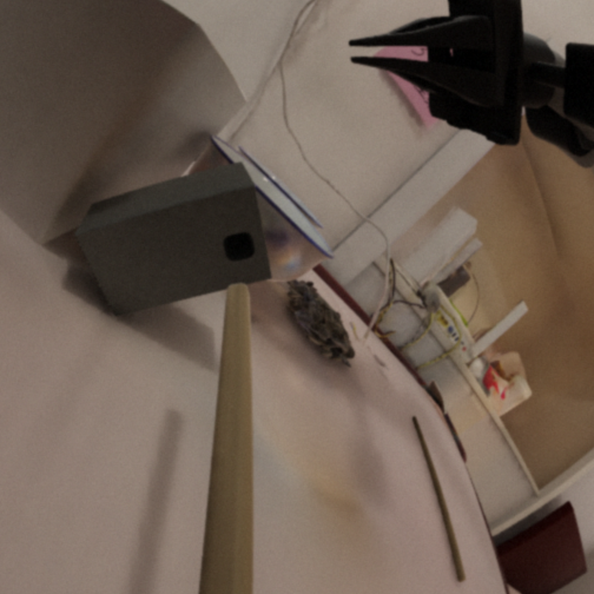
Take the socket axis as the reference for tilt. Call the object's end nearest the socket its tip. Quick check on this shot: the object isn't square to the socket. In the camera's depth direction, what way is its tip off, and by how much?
Away from the camera, 10°

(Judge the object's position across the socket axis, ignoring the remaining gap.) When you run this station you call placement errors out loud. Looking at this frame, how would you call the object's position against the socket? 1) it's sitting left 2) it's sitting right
1

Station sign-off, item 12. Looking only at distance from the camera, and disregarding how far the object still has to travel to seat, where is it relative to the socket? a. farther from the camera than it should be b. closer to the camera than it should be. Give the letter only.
b

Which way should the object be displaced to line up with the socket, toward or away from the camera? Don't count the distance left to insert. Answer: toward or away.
away

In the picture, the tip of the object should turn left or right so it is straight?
left

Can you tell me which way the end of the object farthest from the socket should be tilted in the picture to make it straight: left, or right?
Right
